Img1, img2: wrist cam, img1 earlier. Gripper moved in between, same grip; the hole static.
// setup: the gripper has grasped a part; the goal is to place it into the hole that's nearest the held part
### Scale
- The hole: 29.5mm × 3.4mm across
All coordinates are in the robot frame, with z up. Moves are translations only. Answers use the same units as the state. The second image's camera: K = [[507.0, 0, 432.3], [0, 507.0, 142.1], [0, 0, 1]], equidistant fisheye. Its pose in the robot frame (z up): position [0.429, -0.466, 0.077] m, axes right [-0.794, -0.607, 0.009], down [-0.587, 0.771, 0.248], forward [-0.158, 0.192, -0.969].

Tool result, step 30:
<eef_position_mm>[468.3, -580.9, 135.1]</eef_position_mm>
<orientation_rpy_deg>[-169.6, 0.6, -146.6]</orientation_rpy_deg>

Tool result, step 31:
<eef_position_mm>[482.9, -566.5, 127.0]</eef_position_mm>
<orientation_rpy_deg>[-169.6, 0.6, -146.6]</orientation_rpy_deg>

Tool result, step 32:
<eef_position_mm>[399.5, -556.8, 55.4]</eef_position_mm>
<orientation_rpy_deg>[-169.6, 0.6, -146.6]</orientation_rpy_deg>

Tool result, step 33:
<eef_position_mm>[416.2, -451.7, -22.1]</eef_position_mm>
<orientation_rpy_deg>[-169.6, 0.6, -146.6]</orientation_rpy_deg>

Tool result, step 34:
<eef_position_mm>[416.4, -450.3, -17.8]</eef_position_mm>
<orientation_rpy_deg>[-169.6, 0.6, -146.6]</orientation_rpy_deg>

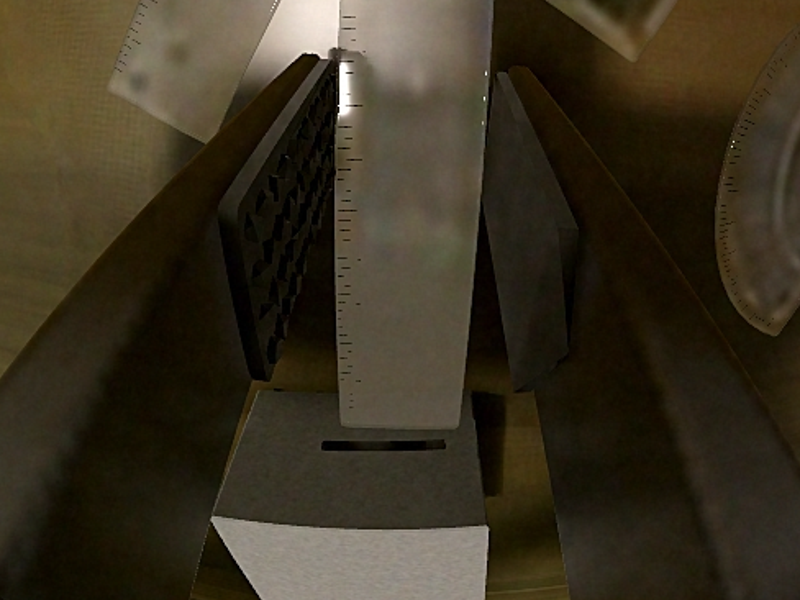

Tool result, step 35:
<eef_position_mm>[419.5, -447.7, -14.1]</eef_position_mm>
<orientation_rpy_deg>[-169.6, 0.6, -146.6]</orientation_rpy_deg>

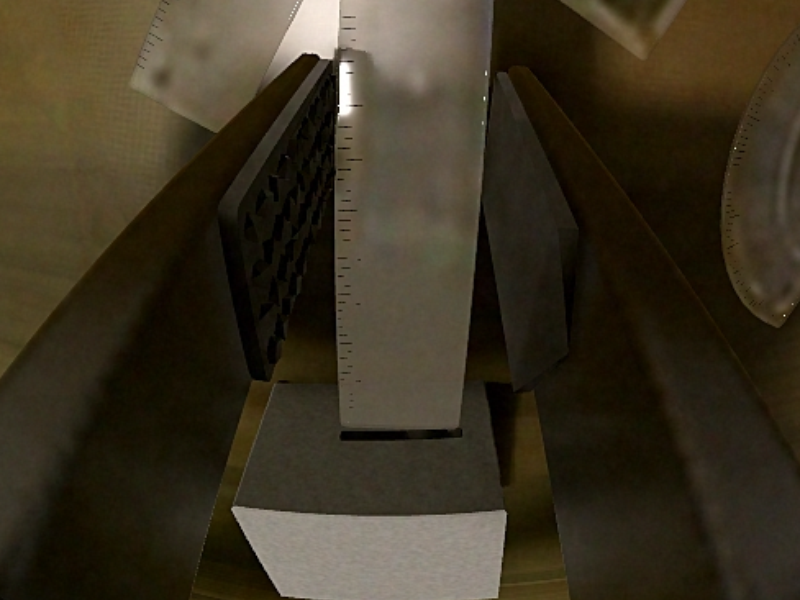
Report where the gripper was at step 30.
[468.3, -580.9, 135.1]
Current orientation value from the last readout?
[-169.6, 0.6, -146.6]
